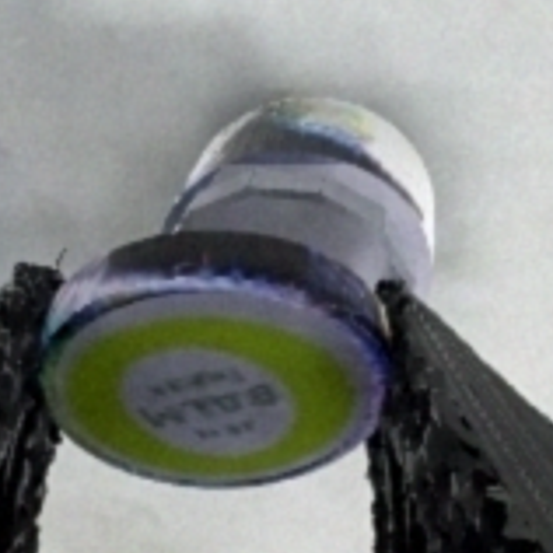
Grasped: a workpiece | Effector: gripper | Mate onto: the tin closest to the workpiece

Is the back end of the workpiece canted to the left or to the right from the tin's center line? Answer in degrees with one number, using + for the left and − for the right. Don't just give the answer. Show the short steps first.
Leading end at (214, 357)
10 mm back along its center line: (209, 425)
If it were straight, that would be at (192, 417)
The difference has a component of 19.4 px to the right
At about 9.3 px/mm, that's 19.4 / 9.3 = 2.1 mm
Its back end leans asin(2.1 / 10) = 12° that way, so its leading end points to the left
Answer: -12
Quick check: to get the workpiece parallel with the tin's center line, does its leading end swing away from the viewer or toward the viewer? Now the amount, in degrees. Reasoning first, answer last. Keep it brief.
Leading end at (214, 357)
10 mm back along its center line: (209, 425)
If it were straight, that would be at (192, 417)
The difference has a component of 4.2 px away from the viewer
At about 5.75 px/mm, that's 4.2 / 5.75 = 0.7 mm
Its back end leans asin(0.7 / 10) = 4° that way, so its leading end points toward the viewer
Answer: 4 deg away
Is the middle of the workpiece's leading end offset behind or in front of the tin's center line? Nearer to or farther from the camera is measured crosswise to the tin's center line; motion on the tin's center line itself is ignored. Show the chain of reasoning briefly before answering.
Leading end at (214, 357), tin at (284, 298)
Gap along the axis ≈ 16.8 mm
Pushed straight on, it lands at (244, 275)
Its miss has a component of 10.2 px toward the viewer
Scale that way ≈ 5.67 px/mm
Offset = 10.2 / 5.67 = 1.8 mm
Answer: In front
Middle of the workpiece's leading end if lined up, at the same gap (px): (259, 382)
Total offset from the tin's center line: 6.2 mm
